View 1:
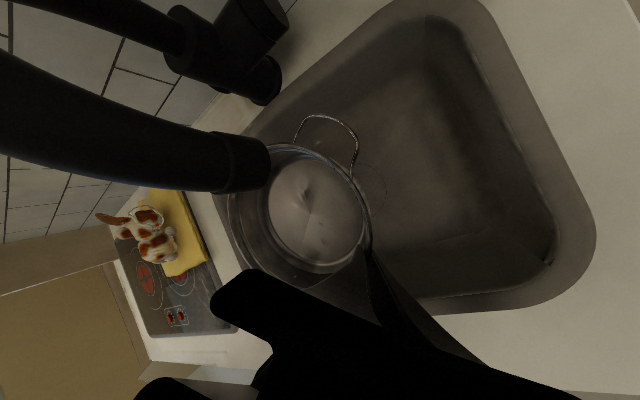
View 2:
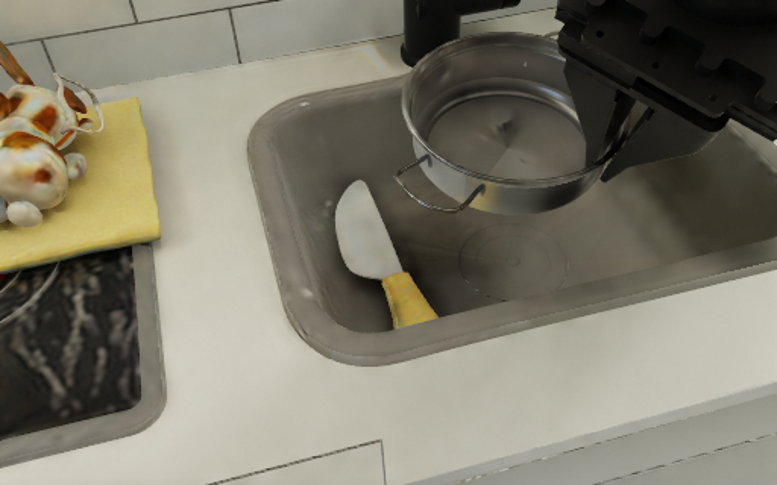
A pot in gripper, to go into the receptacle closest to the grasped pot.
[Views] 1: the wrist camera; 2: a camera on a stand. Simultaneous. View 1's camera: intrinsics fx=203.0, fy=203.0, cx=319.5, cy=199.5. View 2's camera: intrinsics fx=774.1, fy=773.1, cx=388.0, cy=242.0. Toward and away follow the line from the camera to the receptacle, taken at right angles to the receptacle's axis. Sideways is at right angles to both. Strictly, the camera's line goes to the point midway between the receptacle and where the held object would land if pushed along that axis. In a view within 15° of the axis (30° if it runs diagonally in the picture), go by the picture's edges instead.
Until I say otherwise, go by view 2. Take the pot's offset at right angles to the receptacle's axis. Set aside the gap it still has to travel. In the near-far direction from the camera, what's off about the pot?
It's too near the camera.

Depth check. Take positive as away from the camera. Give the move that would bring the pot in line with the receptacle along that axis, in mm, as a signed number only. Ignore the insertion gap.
+4.7

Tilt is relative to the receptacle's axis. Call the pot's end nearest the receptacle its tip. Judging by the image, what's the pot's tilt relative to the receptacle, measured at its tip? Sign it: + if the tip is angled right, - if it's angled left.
-3°

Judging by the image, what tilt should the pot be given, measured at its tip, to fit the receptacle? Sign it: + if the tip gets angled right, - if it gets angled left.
3°

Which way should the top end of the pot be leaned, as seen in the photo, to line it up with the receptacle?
Left

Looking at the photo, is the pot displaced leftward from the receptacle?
Yes

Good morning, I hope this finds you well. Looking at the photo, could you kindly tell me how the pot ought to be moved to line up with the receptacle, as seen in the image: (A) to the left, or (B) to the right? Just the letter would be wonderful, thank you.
B

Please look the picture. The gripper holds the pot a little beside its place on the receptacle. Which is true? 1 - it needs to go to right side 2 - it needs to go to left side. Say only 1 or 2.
1

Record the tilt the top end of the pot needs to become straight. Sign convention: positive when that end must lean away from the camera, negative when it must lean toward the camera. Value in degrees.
5°

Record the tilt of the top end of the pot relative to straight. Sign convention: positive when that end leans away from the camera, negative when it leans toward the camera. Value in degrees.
-5°

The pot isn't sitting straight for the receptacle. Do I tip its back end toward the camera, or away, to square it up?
Away
